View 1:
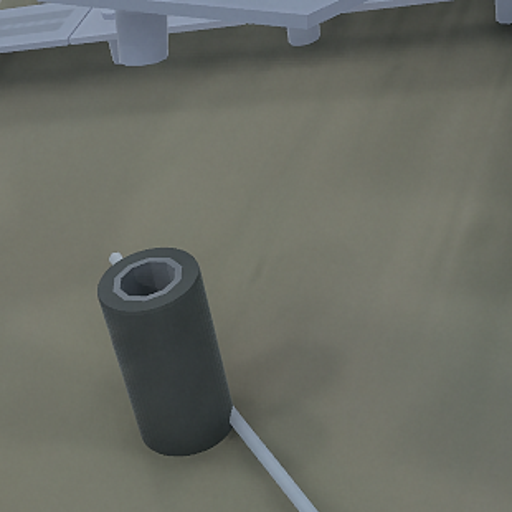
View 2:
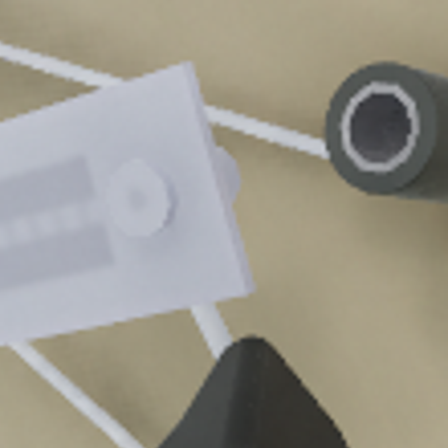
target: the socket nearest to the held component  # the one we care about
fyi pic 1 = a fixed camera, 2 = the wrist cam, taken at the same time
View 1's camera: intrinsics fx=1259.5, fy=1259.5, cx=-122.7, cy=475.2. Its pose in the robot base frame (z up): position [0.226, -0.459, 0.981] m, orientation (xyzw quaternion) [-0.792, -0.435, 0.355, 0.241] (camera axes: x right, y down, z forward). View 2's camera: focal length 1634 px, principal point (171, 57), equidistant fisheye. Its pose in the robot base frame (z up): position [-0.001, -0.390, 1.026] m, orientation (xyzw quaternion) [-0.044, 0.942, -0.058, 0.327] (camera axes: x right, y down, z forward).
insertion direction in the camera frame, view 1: [0.35, 0.69, 0.63]
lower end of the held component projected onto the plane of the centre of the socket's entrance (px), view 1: (190, 249)
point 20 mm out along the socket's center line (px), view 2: (275, 106)
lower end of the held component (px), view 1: (143, 58)
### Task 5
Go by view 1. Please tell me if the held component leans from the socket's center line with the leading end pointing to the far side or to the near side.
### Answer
near side
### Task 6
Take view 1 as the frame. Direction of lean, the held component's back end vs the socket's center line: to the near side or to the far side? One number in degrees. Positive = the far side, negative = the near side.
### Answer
10
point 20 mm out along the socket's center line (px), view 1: (113, 156)
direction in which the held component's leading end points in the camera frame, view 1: [0.17, 0.83, 0.54]
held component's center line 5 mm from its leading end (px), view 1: (141, 17)
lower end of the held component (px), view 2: (212, 177)
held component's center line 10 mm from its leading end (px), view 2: (150, 196)
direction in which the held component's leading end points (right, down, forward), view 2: [0.56, -0.10, 0.82]
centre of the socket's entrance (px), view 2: (379, 127)
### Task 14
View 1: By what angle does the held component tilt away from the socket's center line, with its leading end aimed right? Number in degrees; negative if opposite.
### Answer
-11
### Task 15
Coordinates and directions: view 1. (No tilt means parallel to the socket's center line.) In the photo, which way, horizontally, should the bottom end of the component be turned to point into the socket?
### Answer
Right
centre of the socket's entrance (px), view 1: (147, 278)
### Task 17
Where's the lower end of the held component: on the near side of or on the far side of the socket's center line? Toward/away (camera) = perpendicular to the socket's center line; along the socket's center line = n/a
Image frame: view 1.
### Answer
far side
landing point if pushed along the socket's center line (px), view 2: (377, 199)
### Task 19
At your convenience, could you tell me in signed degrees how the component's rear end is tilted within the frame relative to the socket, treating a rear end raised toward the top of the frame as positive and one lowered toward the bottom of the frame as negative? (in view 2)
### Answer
-13°
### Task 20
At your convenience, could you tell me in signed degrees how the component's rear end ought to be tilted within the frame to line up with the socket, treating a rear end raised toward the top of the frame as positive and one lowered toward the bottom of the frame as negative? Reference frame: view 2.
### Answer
+13°
